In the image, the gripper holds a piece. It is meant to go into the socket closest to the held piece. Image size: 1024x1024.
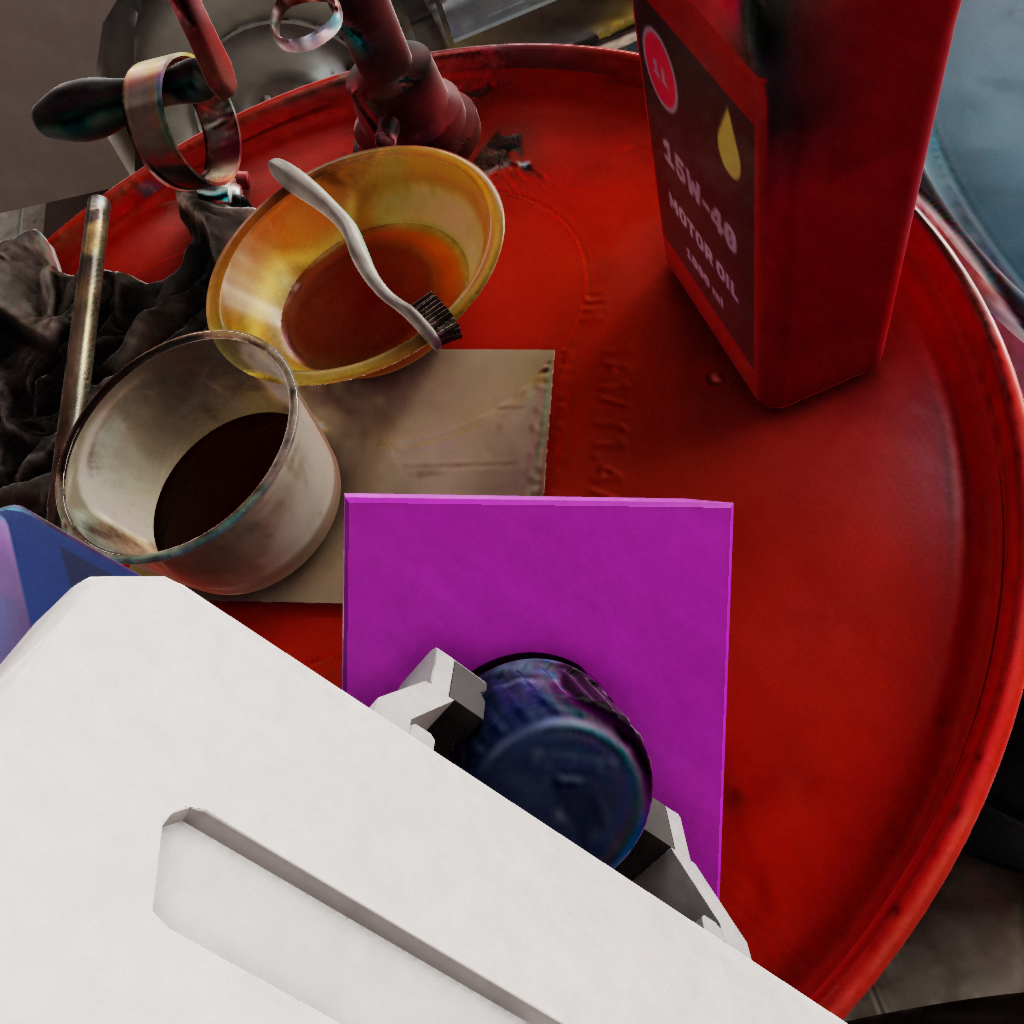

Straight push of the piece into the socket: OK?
Yes. It's lined up and straight, so push it straight in.
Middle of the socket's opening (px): (526, 752)
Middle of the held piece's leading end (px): (529, 754)
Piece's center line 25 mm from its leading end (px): (556, 795)
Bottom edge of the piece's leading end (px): (529, 848)
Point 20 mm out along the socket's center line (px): (546, 782)
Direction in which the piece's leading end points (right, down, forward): [-0.21, -0.07, 0.97]
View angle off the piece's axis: 25 degrees
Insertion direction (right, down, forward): [-0.21, -0.05, 0.98]
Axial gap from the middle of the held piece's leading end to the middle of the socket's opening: 2 mm
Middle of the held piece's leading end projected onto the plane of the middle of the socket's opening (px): (527, 751)
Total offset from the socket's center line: 0 mm
